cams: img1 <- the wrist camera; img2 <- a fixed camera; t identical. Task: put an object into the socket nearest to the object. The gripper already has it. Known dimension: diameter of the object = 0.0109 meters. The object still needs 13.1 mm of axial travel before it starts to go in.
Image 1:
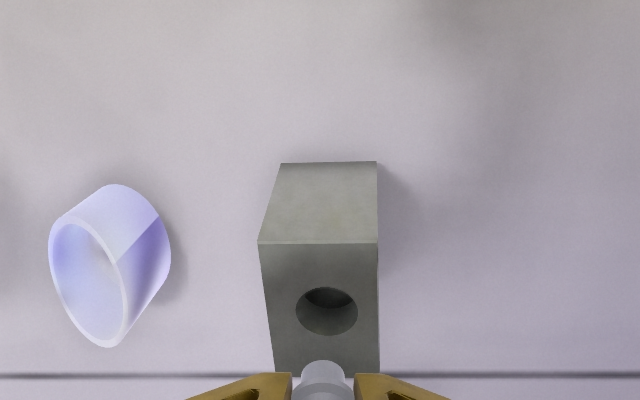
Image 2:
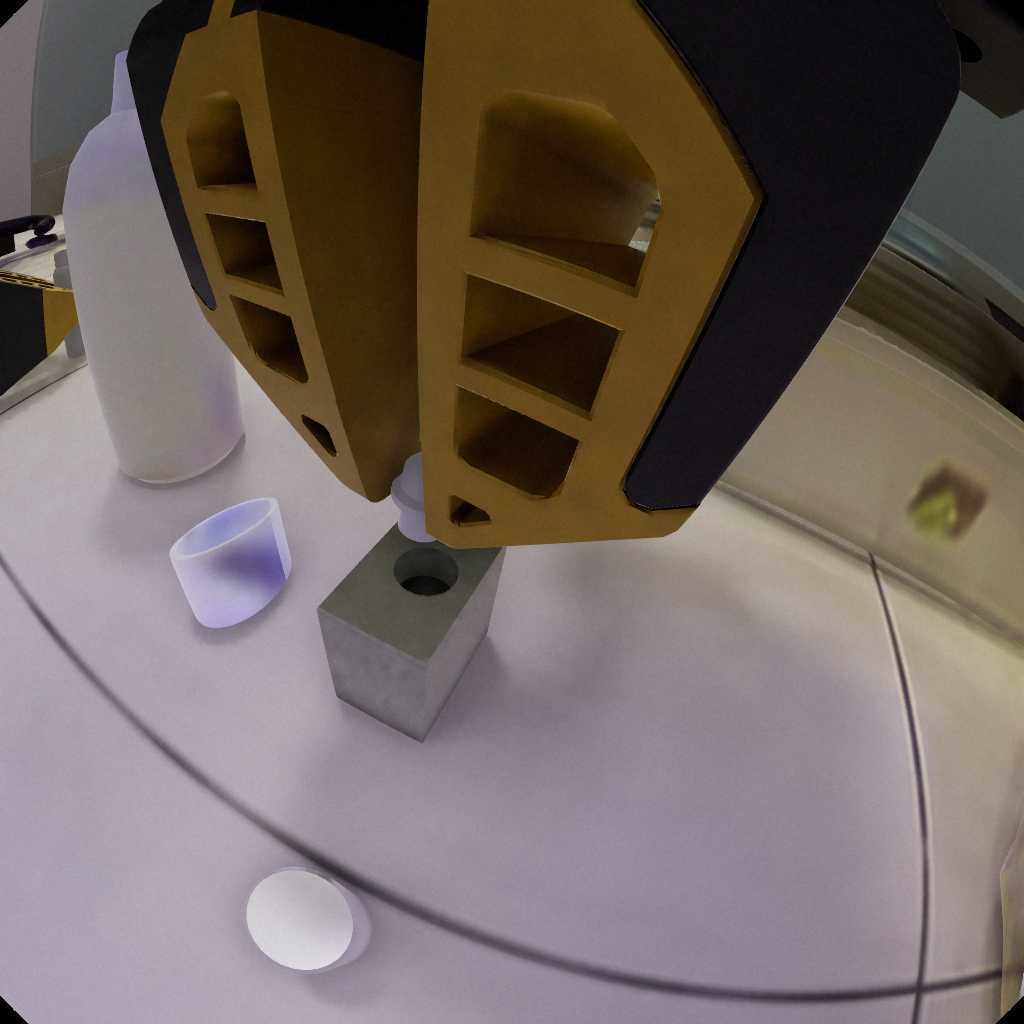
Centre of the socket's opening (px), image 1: [326, 312]
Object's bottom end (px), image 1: [322, 376]
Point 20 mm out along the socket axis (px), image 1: [317, 396]
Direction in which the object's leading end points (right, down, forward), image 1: [0.01, -0.44, 0.90]
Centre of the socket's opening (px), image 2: [426, 570]
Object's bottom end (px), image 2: [421, 526]
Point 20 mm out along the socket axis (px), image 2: [433, 481]
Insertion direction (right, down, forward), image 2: [-0.17, 0.76, 0.63]
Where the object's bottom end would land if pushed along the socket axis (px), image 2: [418, 581]
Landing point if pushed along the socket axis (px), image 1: [328, 324]
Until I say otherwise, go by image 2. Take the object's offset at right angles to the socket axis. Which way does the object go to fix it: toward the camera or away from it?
Away from the camera, 2.7 mm.
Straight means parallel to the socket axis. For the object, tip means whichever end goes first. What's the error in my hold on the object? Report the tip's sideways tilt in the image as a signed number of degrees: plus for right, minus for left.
-5°
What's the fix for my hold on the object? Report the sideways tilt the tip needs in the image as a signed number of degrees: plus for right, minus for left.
5°
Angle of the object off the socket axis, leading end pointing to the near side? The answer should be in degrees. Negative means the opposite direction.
1
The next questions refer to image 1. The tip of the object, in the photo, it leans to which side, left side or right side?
left
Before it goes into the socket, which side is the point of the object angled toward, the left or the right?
It's angled toward the left.
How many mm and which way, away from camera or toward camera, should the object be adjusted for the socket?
3.0 mm toward the camera.
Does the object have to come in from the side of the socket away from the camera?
Yes
